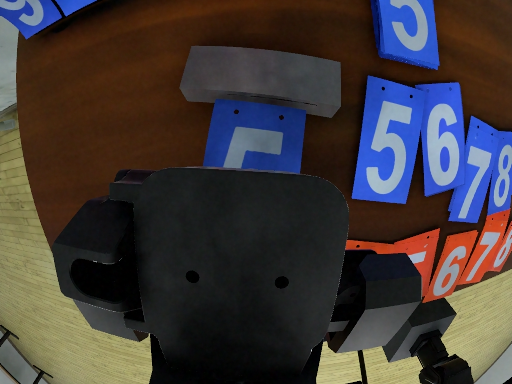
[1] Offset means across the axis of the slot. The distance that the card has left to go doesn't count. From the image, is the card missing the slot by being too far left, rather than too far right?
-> Yes
